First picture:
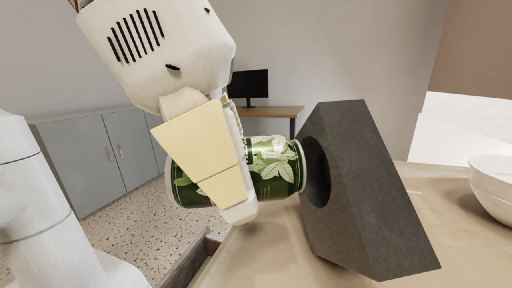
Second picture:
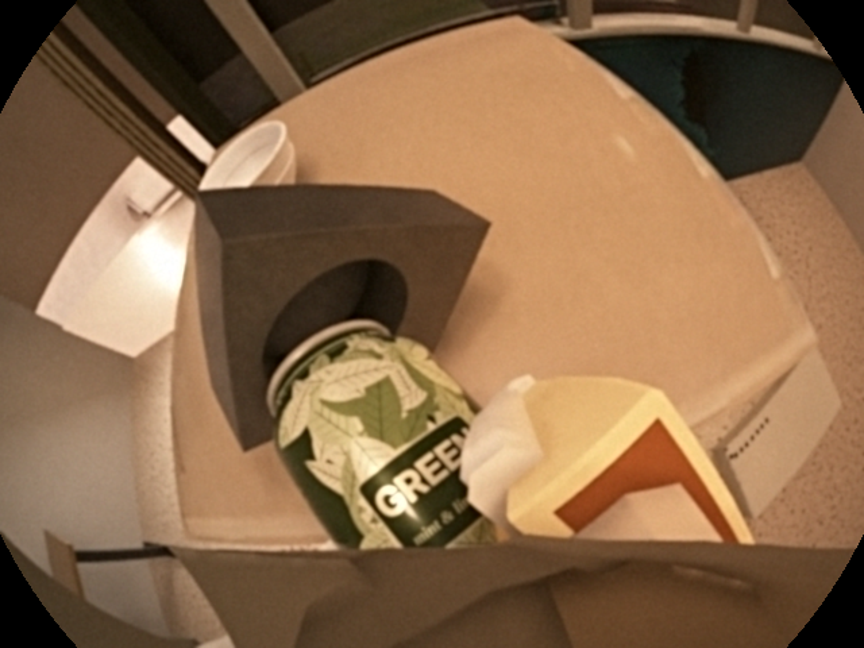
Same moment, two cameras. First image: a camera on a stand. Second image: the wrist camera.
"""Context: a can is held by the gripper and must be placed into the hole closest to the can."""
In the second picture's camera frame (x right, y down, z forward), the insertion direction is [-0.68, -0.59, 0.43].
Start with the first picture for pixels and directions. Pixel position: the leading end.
(297, 165)
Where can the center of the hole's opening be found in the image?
(311, 171)
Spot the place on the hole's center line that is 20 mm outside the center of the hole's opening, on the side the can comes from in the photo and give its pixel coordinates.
(291, 173)
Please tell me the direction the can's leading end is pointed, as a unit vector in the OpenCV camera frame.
[0.99, -0.06, 0.08]
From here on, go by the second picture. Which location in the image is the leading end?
(332, 375)
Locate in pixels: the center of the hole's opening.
(342, 336)
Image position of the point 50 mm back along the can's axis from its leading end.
(413, 481)
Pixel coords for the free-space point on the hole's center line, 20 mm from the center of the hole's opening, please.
(372, 369)
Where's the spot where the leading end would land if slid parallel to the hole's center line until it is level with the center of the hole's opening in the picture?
(319, 359)
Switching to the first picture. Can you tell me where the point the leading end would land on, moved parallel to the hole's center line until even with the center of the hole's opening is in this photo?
(305, 164)
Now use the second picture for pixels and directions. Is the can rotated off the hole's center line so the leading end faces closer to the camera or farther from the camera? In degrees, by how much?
Closer, 0.1°
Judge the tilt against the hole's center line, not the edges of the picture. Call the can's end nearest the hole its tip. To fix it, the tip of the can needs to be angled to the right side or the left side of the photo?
It needs to be angled to the left side.
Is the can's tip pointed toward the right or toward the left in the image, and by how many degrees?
Toward the right, 3.4°
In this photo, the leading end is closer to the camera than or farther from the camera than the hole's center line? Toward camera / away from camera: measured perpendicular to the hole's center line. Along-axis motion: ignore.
Farther
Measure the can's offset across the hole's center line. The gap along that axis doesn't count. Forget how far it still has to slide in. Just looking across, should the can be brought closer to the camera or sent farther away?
closer
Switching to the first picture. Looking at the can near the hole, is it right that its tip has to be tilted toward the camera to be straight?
No
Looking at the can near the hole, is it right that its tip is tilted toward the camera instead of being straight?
Yes
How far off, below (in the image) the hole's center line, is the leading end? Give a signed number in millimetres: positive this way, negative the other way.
-7.2
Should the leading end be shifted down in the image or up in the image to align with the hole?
Down
